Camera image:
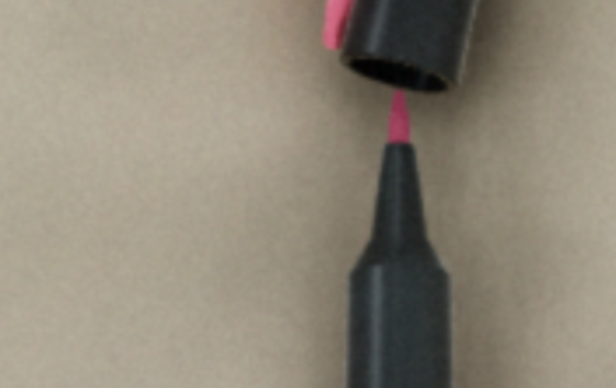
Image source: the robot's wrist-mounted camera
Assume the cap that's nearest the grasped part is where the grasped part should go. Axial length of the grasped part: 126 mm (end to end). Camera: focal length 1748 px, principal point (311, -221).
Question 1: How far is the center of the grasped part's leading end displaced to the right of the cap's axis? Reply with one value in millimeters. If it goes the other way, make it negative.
+0.4
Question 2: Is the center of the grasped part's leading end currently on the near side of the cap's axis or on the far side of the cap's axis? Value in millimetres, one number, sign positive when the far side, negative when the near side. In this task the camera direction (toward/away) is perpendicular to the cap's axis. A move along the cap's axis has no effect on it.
-2.1
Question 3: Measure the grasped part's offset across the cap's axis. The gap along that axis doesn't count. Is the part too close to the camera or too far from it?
Too close
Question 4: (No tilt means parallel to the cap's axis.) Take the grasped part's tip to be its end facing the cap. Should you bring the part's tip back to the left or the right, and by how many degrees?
The right, 12.5°
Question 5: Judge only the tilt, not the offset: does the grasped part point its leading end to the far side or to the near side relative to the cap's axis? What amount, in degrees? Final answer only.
far side, 9.5°
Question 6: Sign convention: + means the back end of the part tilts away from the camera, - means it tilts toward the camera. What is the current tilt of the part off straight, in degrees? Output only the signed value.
-9.5
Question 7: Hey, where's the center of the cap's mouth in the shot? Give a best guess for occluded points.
(397, 74)
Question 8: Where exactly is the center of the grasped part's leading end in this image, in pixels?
(399, 89)
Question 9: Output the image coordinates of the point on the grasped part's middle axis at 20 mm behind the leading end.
(399, 331)
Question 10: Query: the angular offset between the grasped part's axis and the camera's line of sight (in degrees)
68.5°
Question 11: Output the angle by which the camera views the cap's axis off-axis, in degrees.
77.0°
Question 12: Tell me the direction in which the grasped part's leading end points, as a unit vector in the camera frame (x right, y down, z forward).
[0.03, -0.85, 0.52]
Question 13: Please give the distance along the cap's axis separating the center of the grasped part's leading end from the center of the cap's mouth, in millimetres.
1.7 mm
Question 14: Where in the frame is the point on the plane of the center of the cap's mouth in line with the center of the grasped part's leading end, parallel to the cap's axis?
(403, 70)
